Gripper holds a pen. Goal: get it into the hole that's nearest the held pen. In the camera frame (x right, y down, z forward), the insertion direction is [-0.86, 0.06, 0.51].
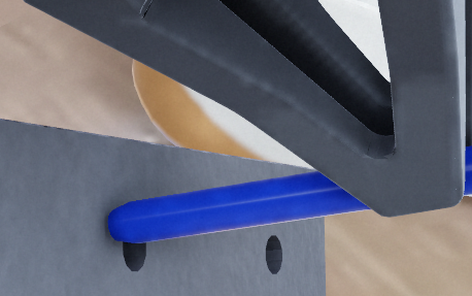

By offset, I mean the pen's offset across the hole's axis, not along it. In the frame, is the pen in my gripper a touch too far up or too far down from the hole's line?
up

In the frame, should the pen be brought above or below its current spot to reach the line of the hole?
Below

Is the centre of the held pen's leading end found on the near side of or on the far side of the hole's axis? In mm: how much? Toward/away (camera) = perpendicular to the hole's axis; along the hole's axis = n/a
8.0 mm to the near side

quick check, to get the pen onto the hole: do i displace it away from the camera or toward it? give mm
away from the camera, 8.0 mm

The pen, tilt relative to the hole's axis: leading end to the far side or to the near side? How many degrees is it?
1 deg to the far side

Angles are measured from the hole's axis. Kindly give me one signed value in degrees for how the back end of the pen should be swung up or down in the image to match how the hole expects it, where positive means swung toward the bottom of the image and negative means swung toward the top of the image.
+6°

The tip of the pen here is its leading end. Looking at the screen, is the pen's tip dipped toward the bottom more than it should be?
Yes
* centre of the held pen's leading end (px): (116, 225)
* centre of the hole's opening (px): (134, 248)
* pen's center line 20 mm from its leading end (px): (209, 211)
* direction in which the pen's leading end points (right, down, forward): [-0.84, 0.16, 0.52]
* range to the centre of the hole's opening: 29.8 cm
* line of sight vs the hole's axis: 59 deg

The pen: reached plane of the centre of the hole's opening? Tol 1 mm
yes
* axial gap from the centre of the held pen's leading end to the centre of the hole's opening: 1.0 mm
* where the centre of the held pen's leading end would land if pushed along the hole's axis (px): (111, 225)
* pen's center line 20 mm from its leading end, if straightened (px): (211, 221)
